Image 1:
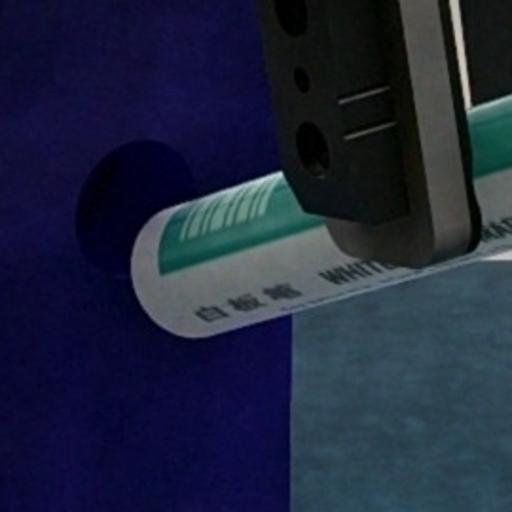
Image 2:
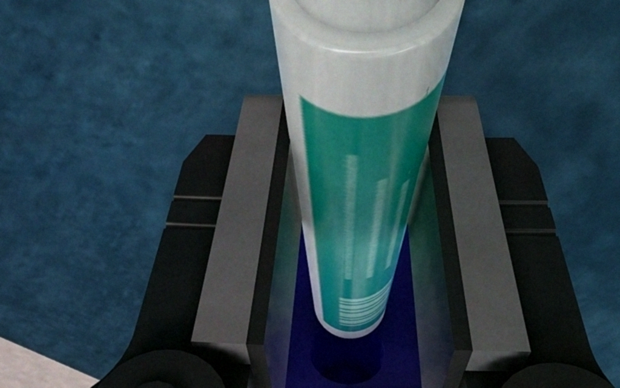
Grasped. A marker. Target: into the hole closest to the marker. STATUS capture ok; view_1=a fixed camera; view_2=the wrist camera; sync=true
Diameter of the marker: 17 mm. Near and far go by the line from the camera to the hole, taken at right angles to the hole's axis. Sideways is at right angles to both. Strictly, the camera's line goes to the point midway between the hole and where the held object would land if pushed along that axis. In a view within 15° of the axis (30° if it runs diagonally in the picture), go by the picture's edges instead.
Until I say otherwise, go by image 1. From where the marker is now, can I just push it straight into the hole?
Not yet. Swing the marker's tail end 20° down in the image and 16° away from the camera, pivoting on its leading end. Move the marker 4 mm up in the image and 3 mm toward the camera. Then slide it straight in.
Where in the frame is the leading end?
(188, 272)
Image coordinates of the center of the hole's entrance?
(136, 209)
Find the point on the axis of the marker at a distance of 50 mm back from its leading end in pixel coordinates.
(393, 209)
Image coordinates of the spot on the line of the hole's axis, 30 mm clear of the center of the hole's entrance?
(269, 275)
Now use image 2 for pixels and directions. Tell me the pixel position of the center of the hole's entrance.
(347, 351)
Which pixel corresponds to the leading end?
(349, 303)
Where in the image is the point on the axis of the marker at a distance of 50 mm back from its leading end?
(353, 223)
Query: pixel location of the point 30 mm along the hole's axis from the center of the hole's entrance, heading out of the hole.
(349, 265)
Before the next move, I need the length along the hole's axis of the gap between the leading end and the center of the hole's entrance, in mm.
12 mm
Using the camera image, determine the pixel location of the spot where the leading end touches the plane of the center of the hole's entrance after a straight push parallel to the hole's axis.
(348, 334)
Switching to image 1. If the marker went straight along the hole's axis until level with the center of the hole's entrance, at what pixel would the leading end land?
(136, 245)
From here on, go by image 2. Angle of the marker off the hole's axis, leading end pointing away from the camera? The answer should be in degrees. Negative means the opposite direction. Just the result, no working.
+26
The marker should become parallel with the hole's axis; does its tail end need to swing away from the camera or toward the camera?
away
